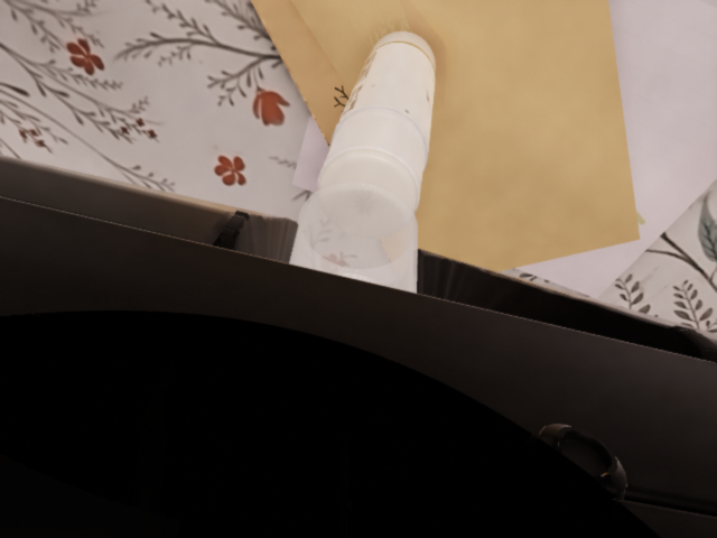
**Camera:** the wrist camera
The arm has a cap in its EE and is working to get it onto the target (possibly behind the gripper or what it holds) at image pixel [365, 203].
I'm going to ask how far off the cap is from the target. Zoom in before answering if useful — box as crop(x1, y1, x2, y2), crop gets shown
crop(270, 140, 430, 300)
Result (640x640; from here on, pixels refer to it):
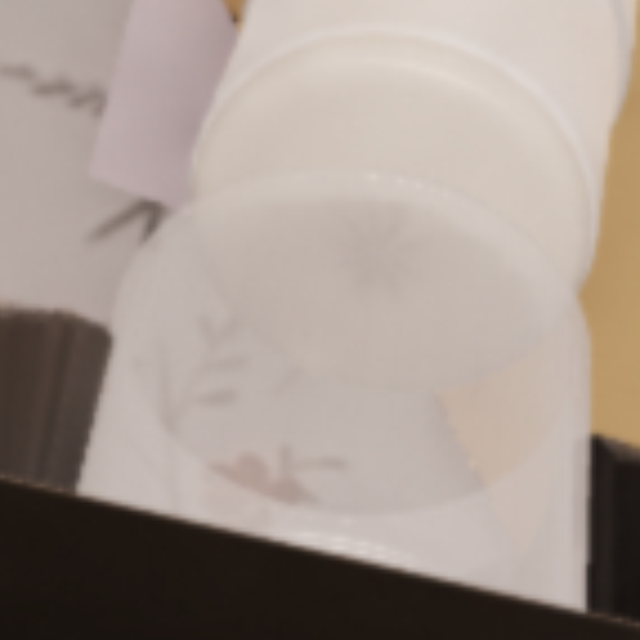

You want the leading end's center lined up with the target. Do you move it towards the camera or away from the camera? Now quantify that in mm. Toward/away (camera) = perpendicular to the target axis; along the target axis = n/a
towards, 3.8 mm

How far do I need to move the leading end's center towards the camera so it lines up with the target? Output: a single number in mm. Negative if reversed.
3.8

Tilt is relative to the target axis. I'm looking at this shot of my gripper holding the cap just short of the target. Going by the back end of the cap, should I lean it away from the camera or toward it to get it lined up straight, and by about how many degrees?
Toward the camera, 5°

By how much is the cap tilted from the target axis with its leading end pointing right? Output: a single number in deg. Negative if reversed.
-5

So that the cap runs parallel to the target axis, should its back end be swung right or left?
left

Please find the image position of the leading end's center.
(350, 358)

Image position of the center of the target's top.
(380, 254)

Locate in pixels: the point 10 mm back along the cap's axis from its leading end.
(334, 489)

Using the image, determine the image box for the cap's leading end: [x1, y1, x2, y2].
[113, 162, 588, 520]

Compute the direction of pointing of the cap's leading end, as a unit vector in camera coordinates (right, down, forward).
[0.08, -0.73, 0.68]

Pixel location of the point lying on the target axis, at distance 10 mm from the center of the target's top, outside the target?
(352, 361)

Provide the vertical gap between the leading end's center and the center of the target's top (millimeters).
4.7 mm

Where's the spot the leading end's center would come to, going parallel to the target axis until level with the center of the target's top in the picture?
(363, 309)
